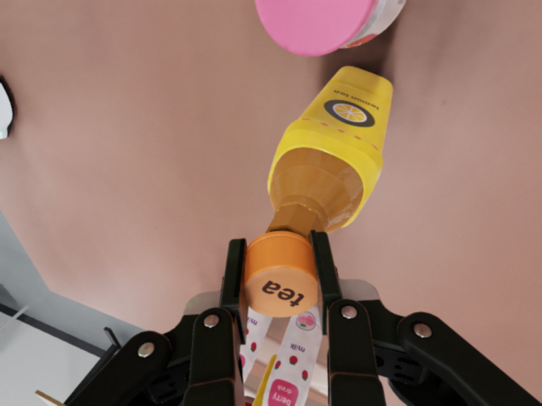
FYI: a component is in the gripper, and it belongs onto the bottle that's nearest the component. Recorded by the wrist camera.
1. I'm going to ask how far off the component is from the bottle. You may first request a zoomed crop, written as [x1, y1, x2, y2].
[220, 210, 340, 330]
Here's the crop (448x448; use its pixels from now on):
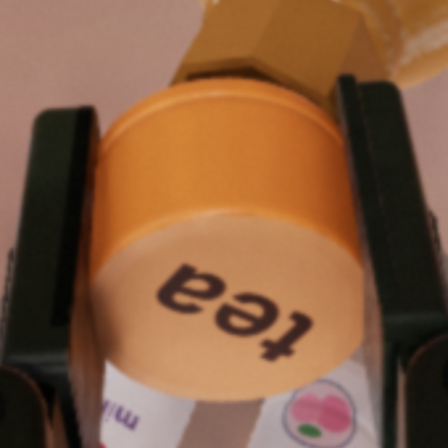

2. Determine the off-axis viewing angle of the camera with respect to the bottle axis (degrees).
47.2°

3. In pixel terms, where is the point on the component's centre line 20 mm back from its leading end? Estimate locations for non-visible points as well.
(229, 309)

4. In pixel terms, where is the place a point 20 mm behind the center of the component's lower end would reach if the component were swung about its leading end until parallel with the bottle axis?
(158, 302)

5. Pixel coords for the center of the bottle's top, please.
(252, 137)

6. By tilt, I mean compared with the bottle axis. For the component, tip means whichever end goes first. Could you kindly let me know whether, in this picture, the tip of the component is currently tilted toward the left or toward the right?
The tip is tilted toward the left.

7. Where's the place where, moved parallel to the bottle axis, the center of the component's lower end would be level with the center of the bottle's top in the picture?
(239, 136)

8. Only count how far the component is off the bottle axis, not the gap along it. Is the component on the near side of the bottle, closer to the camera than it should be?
No

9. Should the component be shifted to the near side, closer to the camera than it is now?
Yes

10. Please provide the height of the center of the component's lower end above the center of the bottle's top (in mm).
6 mm

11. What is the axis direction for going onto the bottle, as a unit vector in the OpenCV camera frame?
[0.36, -0.56, 0.75]

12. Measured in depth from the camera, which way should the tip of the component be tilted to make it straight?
Toward the camera

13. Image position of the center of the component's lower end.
(221, 172)

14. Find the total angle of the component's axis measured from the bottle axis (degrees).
21.7°
